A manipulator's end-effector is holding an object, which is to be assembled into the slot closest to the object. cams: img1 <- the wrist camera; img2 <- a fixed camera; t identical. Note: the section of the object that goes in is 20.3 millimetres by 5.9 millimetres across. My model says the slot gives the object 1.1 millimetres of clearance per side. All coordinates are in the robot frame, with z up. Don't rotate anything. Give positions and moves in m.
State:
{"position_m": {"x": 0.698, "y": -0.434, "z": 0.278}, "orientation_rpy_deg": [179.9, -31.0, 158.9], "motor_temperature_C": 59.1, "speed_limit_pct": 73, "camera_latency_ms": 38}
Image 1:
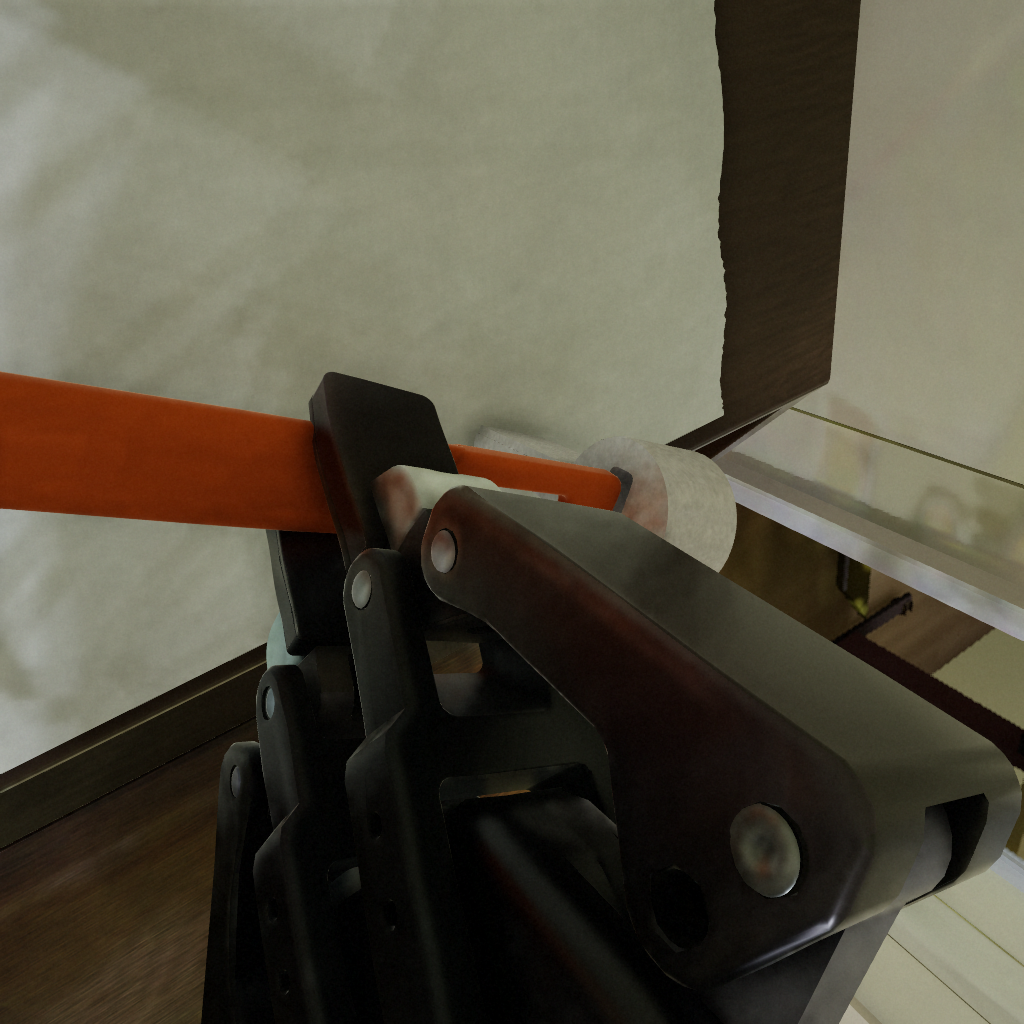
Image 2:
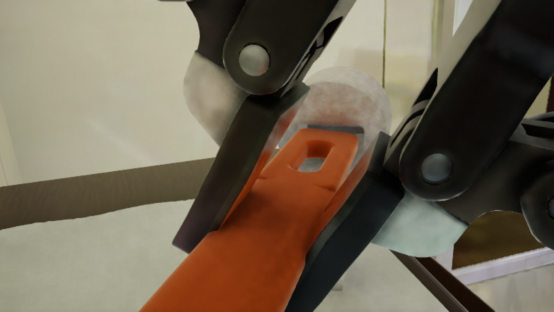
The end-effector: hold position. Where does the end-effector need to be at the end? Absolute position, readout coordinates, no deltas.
{"x": 0.698, "y": -0.434, "z": 0.278}

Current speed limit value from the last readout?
73%
